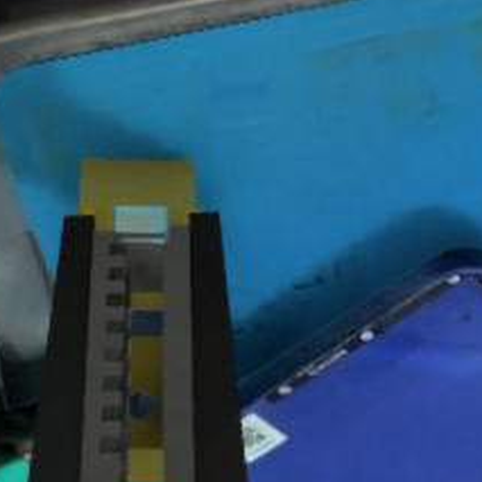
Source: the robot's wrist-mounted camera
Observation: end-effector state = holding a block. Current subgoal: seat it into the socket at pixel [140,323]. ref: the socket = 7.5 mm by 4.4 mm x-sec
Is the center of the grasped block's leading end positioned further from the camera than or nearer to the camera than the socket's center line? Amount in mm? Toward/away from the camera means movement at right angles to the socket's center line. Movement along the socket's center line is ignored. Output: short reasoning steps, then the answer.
Leading end at (144, 282), socket at (140, 323)
Gap along the axis ≈ 21.9 mm
Pushed straight in, it lands at (139, 374)
Its miss has a component of 51.5 px nearer to the camera
Scale that way ≈ 6.13 px/mm
Offset = 51.5 / 6.13 = 8.4 mm
So: 8.4 mm nearer
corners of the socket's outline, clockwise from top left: (113, 309), (166, 310), (166, 336), (113, 335)
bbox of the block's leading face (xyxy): [118, 269, 171, 295]
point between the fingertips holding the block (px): (143, 258)
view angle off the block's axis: 35°
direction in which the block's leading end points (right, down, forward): [0.00, 0.57, 0.82]
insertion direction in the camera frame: [-0.01, 0.57, 0.82]
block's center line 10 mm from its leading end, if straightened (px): (147, 233)
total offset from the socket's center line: 8.4 mm
